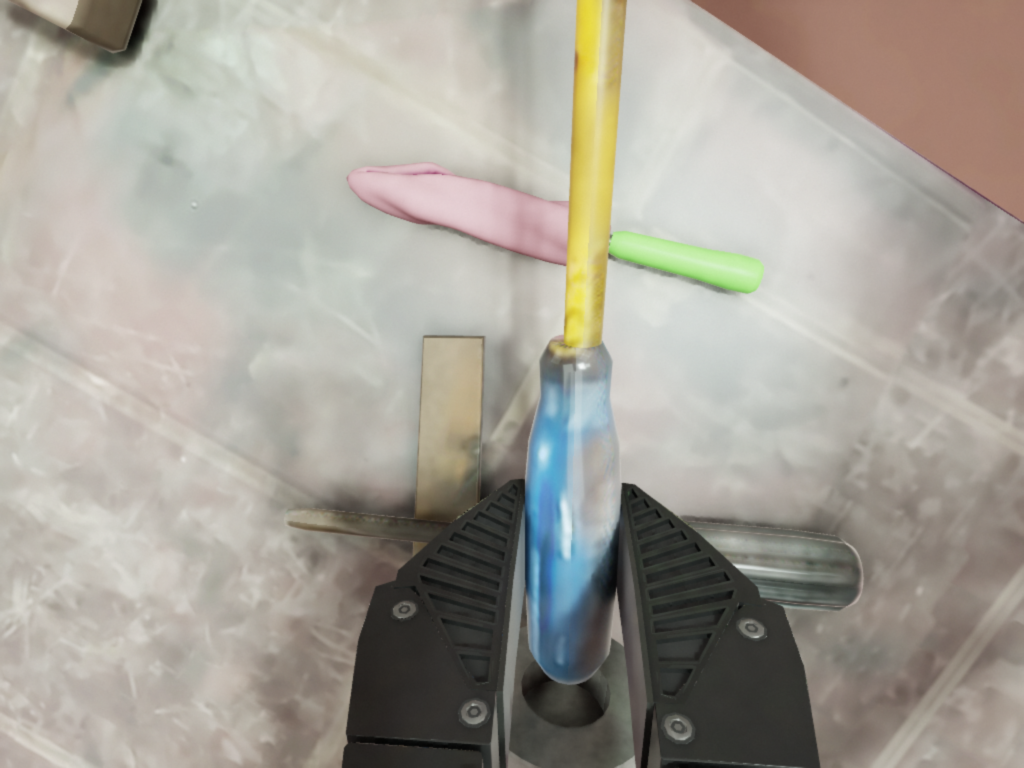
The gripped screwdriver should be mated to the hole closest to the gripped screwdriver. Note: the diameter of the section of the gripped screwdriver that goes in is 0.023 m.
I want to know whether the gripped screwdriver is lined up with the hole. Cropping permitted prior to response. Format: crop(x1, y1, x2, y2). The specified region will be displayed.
crop(320, 370, 700, 750)
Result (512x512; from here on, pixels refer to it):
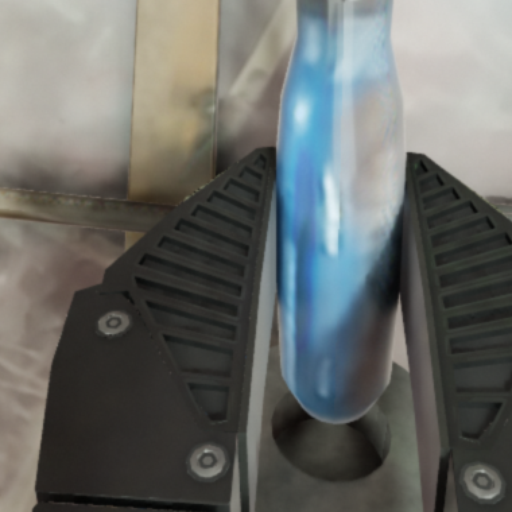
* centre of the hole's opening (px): (331, 428)
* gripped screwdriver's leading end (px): (334, 398)
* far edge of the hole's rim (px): (336, 382)
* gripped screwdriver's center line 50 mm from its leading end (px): (341, 198)
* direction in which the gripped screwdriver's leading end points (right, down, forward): [0.01, 0.93, 0.36]
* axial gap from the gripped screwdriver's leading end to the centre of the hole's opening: 5.1 mm
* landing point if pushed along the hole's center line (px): (332, 416)
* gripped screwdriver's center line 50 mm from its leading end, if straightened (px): (359, 199)
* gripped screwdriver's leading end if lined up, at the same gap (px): (333, 410)
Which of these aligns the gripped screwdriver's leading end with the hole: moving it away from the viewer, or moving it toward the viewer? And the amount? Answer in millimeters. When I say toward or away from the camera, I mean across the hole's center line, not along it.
toward, 3.2 mm
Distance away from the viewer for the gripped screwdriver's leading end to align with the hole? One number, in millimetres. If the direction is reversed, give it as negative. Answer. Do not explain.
-3.2
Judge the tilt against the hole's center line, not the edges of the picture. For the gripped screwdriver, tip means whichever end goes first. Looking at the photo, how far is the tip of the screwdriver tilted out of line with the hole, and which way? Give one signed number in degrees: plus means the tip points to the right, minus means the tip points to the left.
3.9°
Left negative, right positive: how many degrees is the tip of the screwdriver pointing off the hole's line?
3.9°
